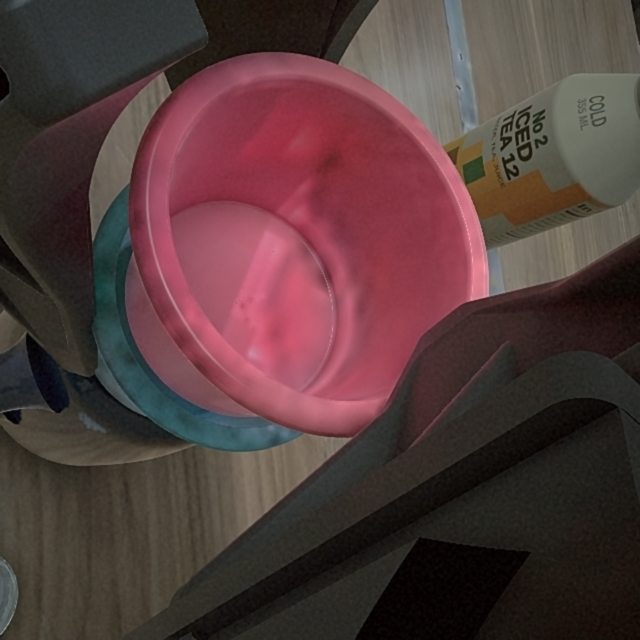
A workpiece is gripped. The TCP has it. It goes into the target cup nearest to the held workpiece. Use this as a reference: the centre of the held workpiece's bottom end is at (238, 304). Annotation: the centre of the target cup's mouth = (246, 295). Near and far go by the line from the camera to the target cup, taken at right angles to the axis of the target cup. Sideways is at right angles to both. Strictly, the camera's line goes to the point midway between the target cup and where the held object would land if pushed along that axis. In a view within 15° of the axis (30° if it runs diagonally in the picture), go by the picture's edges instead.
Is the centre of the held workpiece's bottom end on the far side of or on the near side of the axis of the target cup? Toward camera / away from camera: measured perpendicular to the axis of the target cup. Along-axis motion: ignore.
near side
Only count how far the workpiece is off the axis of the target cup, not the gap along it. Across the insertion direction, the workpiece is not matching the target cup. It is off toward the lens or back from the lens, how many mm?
Toward the lens, 6.8 mm.
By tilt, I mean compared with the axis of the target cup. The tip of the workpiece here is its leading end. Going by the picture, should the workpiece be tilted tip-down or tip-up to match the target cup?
tip-up
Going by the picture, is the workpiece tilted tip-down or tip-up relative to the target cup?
tip-down
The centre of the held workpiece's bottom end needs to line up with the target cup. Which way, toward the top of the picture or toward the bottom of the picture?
up
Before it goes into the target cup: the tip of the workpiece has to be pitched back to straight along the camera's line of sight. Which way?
Toward the lens
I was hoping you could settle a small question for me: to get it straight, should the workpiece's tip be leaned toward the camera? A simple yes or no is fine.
Yes
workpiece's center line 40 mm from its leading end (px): (321, 242)
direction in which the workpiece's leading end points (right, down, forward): [-0.48, 0.26, 0.84]
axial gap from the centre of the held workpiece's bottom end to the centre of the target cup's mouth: 6.5 mm
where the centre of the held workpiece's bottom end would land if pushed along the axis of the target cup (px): (226, 309)
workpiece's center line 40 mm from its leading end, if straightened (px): (338, 260)
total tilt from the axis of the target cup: 7°
